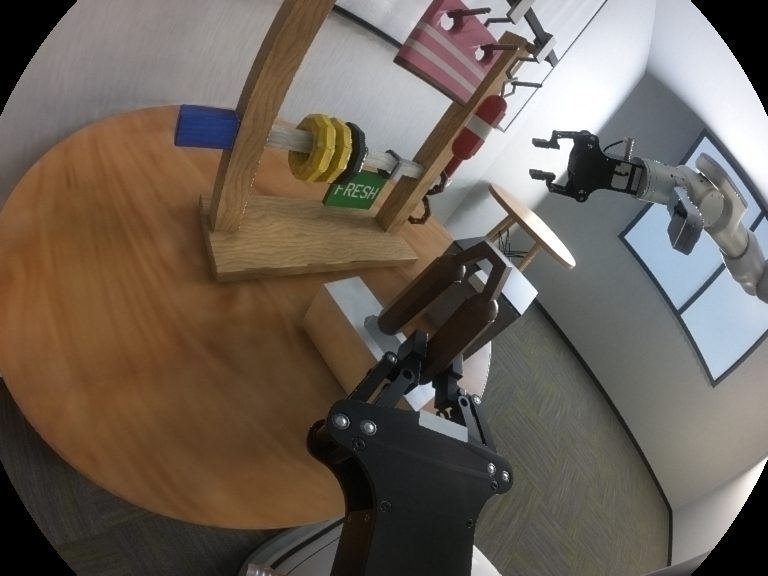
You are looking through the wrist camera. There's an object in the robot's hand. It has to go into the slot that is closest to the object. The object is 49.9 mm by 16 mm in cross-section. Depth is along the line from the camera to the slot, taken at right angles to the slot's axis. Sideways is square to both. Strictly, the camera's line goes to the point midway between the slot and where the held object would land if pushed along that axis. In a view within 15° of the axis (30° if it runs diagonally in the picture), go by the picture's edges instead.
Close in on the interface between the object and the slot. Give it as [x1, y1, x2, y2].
[320, 260, 530, 470]
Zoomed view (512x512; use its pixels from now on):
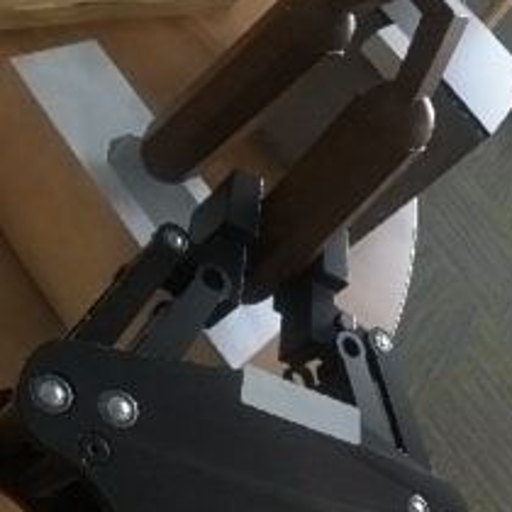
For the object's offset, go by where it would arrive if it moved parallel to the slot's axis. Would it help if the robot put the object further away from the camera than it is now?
Yes
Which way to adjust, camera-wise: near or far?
Far.
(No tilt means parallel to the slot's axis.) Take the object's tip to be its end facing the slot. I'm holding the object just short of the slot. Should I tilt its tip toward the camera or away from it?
Away from the camera.
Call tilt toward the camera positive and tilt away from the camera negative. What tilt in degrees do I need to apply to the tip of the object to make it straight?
-6°
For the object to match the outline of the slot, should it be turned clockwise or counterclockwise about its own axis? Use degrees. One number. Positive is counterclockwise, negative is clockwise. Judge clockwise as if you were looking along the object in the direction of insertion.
9
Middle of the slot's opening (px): [179, 217]
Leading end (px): [188, 228]
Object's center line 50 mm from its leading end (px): [330, 92]
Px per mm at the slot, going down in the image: 4.0
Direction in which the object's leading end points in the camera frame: [-0.55, 0.67, 0.50]
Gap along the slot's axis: 4 mm
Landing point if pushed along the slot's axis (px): [180, 236]
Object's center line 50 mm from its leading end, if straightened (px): [322, 99]
